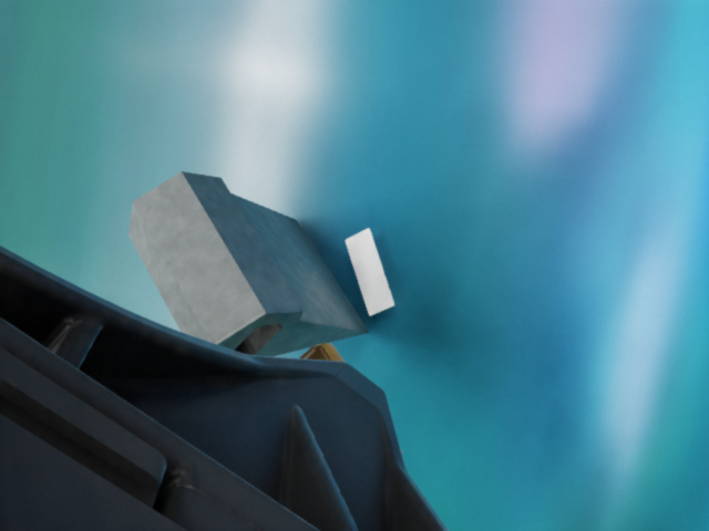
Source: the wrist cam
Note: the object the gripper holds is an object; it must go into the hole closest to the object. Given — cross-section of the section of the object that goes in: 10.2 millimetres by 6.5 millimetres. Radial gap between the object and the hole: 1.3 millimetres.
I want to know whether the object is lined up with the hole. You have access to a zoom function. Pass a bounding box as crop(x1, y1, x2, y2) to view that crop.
crop(170, 210, 400, 440)
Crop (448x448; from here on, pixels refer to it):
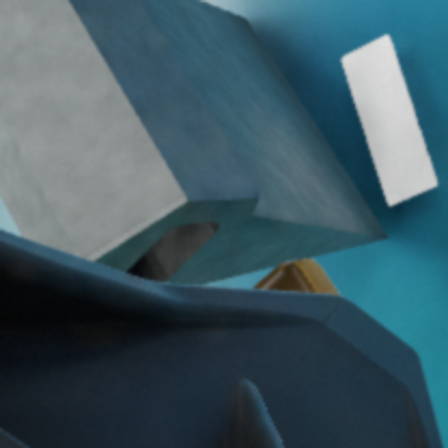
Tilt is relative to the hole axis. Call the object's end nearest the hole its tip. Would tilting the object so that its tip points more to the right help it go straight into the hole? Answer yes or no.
yes
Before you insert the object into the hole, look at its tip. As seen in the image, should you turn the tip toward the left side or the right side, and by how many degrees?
The right side, 2 degrees
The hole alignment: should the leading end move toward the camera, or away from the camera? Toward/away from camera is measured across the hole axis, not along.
toward
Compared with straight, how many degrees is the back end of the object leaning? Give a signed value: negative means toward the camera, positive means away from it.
+4°
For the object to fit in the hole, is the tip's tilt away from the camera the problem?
No
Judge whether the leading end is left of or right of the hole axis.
right
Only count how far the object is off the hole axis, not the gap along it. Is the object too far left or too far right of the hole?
right
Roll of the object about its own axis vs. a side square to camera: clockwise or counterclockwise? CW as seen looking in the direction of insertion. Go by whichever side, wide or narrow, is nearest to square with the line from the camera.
counterclockwise
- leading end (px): (270, 280)
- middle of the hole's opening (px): (165, 258)
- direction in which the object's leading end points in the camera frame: [-0.55, -0.78, 0.30]
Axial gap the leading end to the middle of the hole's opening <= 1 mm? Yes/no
no
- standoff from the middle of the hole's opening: 7.5 mm
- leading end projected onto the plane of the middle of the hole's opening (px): (236, 224)
